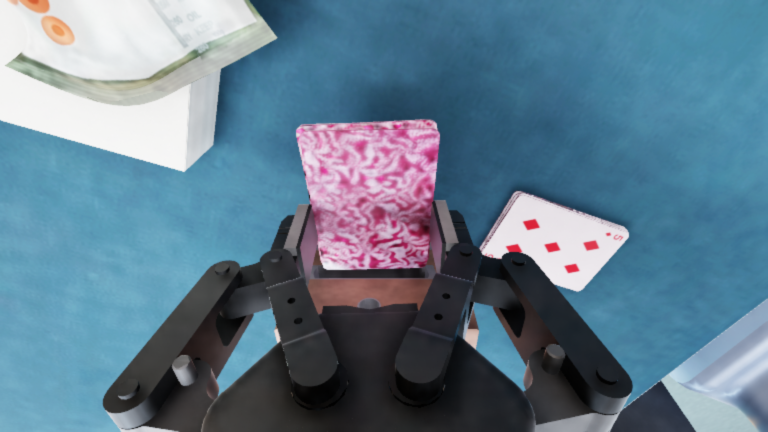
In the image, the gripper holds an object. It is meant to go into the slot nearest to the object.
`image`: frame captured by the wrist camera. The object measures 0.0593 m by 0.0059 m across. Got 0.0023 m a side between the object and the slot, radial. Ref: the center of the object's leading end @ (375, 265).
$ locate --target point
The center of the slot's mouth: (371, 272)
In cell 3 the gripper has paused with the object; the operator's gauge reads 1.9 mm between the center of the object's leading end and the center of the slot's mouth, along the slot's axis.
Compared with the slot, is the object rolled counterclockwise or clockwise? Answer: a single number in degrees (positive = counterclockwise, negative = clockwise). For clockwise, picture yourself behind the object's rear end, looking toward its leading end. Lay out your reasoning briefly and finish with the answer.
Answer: Across its leading end, its midline runs from (326, 266) to (424, 263)
Matched to the slot, that would run from (326, 265) to (424, 264)
So it's rolled about 2° counterclockwise
=> 2
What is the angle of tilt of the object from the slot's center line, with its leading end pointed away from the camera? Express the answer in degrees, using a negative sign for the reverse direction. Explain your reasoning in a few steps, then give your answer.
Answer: If it were straight, the object would be seen about 51° from end-on
It's seen about 40° from end-on
Its rear end leans 51 - 40 = 11° towards the camera, so its leading end points away from the camera
=> 11
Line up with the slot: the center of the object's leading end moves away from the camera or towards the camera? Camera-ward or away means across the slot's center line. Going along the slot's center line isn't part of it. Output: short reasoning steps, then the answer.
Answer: Leading end at (375, 265), slot at (371, 272)
Gap along the axis ≈ 1.9 mm
Pushed straight in, it lands at (375, 267)
Its miss has a component of 4.2 px away from the camera
Scale that way ≈ 1.16 px/mm
Offset = 4.2 / 1.16 = 3.6 mm
=> Towards
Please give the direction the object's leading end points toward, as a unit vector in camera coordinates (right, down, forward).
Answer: [0.02, 0.73, 0.68]
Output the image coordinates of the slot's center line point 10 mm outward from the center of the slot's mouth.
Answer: (370, 257)
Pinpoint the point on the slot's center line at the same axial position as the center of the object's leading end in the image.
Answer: (370, 269)
